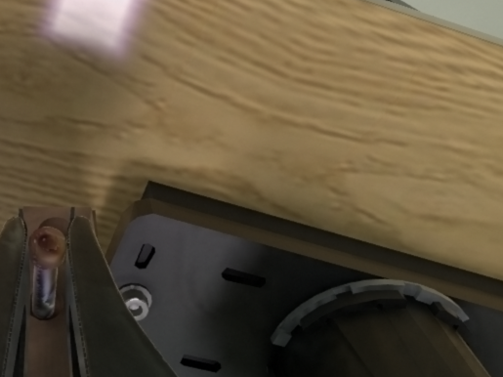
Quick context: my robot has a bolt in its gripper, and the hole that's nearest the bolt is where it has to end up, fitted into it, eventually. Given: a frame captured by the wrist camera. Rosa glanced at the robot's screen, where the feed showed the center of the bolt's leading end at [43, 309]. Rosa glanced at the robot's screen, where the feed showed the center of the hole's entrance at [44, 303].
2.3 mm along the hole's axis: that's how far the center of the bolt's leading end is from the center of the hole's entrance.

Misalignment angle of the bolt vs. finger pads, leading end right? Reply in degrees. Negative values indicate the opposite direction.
-3
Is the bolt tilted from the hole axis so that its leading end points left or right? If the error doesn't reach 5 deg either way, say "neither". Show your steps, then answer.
Leading end at [43, 309]
20 mm back along its center line: [45, 263]
If it were straight, that would be at [31, 263]
The difference has a component of 13.3 px right
At about 4.25 px/mm, that's 13.3 / 4.25 = 3.1 mm
Its tail end leans asin(3.1 / 20) = 9° that way, so its leading end points left
=> left
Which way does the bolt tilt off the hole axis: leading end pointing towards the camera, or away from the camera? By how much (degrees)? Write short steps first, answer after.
Leading end at [43, 309]
20 mm back along its center line: [45, 263]
If it were straight, that would be at [31, 263]
The difference has a component of 2.8 px towards the camera
At about 3.57 px/mm, that's 2.8 / 3.57 = 0.8 mm
Its tail end leans asin(0.8 / 20) = 2° that way, so its leading end points away from the camera
=> 2 deg away
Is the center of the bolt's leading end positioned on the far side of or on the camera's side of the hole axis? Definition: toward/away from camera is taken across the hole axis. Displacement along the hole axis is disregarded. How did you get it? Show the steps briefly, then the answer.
Leading end at [43, 309], hole at [44, 303]
Gap along the axis ≈ 2.3 mm
Pushed straight in, it lands at [44, 314]
Its miss has a component of 10.5 px towards the camera
Scale that way ≈ 3.47 px/mm
Offset = 10.5 / 3.47 = 3.0 mm
=> camera's side
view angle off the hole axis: 33 deg
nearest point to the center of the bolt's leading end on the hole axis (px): [43, 298]
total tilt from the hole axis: 9 deg
